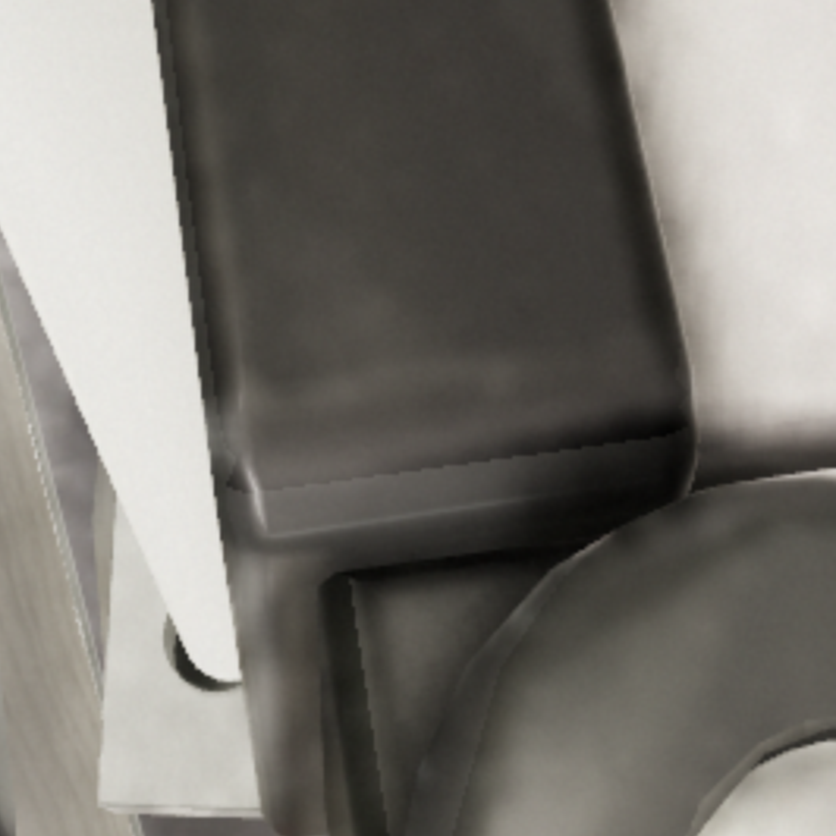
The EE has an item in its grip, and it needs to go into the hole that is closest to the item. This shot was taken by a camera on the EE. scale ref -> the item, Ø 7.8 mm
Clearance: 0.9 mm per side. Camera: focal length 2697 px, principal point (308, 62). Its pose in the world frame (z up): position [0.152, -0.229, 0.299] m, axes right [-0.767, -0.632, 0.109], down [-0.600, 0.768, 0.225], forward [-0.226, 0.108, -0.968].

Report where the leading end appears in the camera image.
(230, 632)
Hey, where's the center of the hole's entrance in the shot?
(216, 636)
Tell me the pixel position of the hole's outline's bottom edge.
(216, 691)
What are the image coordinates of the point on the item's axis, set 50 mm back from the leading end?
(206, 544)
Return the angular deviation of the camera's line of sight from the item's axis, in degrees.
6.6 degrees
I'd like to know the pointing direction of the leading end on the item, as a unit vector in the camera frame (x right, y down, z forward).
[0.00, 0.31, 0.95]
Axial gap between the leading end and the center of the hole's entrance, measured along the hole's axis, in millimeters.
Hard to tell from nearly end-on: probably 6 to 31 mm. A side view would help.
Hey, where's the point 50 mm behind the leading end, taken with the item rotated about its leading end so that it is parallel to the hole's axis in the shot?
(192, 555)
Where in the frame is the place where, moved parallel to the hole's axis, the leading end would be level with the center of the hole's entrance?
(239, 650)
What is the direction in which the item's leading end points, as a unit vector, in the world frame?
[-0.41, 0.34, -0.85]
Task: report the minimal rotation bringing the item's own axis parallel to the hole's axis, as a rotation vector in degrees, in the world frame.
[-1, 0, 1]
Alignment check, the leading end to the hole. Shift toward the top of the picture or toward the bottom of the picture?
Up
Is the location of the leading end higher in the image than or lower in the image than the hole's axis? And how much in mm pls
Lower, 1 mm
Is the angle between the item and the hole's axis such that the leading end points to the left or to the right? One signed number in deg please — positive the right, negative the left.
-1.0
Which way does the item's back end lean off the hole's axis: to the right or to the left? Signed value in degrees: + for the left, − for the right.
-1.0
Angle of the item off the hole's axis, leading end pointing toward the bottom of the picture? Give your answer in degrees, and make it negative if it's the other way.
0.8
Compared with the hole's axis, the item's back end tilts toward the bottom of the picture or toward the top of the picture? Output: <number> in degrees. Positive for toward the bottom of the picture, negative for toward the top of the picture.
-0.8
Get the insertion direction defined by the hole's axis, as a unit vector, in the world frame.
[-0.41, 0.32, -0.85]
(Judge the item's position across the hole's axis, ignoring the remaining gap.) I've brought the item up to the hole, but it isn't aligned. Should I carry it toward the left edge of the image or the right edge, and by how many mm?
The left edge, 2 mm
